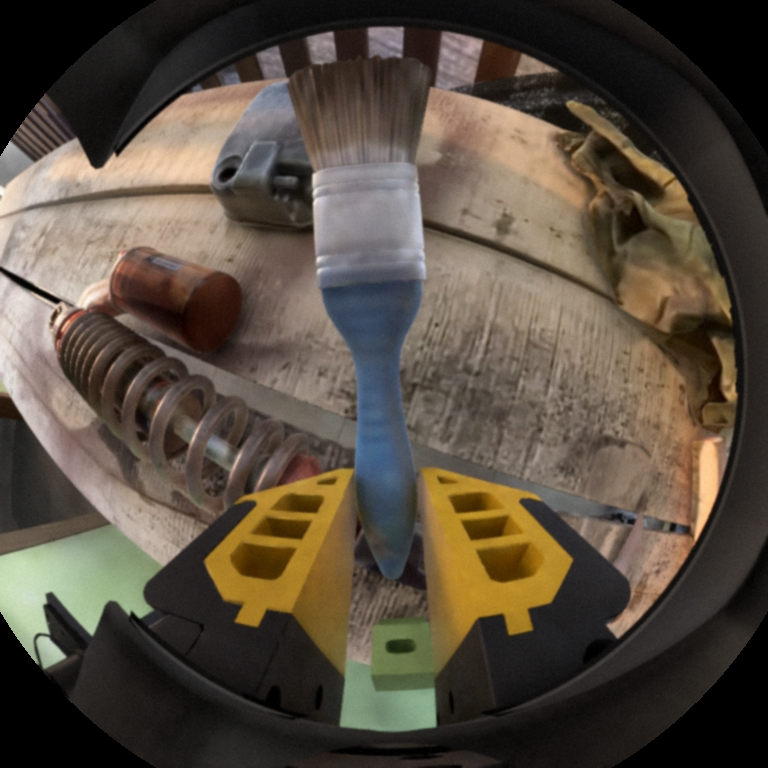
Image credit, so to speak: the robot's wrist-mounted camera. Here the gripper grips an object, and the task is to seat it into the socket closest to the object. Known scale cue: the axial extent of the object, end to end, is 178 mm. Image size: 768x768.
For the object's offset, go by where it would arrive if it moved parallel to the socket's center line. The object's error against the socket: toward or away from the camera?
Away
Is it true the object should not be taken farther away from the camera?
Yes
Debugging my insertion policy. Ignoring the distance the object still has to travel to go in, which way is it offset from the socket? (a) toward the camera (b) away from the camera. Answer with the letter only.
b
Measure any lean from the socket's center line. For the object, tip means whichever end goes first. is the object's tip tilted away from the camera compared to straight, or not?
yes
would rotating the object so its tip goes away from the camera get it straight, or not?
no
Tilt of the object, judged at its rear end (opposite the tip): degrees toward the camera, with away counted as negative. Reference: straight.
3.4°
